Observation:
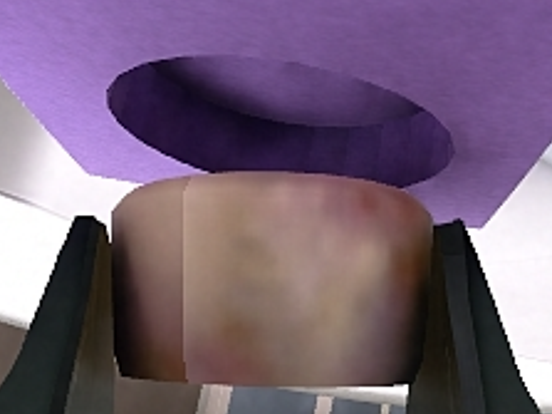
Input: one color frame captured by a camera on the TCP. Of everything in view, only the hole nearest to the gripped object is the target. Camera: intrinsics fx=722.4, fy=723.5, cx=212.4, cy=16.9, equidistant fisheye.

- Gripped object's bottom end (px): [272, 212]
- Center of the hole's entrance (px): [277, 138]
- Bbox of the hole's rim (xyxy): [106, 55, 454, 194]
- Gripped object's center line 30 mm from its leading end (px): [266, 385]
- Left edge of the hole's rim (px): [107, 107]
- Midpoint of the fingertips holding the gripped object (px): [271, 261]
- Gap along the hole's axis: 9.9 mm
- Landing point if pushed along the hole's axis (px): [282, 160]
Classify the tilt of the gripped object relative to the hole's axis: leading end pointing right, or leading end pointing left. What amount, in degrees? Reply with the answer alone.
Left, 8°
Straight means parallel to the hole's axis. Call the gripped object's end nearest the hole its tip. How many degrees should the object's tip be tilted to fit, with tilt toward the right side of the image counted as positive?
8°
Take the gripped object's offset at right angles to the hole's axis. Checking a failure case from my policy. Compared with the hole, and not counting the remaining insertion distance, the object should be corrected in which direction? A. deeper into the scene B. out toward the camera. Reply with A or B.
B
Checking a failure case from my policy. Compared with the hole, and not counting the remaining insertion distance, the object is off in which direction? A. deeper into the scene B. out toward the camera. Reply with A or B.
A
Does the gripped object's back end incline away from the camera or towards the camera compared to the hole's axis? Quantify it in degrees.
Away, 1°
